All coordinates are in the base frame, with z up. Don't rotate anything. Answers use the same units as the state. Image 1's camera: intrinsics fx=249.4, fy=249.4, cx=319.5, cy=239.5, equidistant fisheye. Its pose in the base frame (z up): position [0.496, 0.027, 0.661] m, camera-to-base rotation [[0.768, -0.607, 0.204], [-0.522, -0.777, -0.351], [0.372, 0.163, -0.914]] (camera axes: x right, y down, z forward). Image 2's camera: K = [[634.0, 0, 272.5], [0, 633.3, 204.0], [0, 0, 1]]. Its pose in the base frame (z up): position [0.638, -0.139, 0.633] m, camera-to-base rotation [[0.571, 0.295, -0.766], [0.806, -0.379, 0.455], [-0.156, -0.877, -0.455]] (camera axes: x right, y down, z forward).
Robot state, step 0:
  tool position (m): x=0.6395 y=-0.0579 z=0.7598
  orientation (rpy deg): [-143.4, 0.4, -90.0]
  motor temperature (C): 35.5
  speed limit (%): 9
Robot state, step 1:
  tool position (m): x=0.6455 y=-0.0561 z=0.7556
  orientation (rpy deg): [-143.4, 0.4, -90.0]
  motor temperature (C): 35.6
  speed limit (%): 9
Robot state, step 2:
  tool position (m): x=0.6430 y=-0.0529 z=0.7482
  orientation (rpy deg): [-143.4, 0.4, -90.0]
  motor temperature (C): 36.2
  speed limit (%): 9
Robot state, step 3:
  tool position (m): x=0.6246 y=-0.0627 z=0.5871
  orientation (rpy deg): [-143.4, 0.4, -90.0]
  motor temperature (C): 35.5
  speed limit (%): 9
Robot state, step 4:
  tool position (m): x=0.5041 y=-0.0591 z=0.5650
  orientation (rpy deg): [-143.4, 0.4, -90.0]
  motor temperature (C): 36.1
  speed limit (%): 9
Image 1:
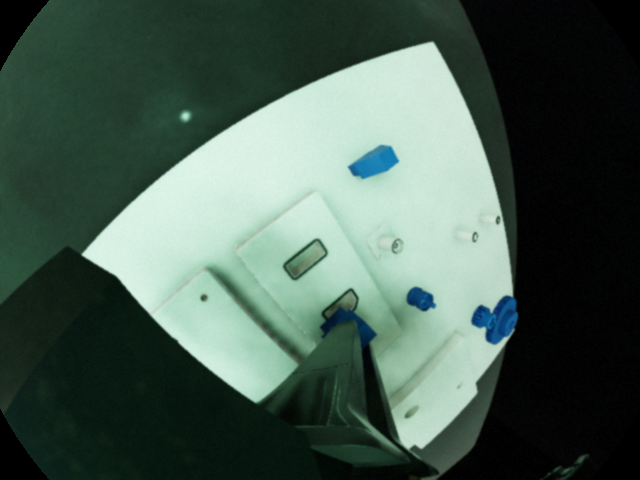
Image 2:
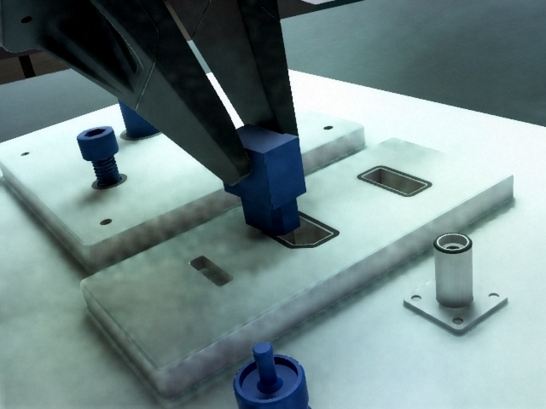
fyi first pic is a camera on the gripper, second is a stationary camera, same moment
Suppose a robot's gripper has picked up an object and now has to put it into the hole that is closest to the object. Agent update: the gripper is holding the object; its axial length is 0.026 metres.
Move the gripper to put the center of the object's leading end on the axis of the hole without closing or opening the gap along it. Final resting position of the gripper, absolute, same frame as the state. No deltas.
x=0.5121 y=-0.0562 z=0.5650
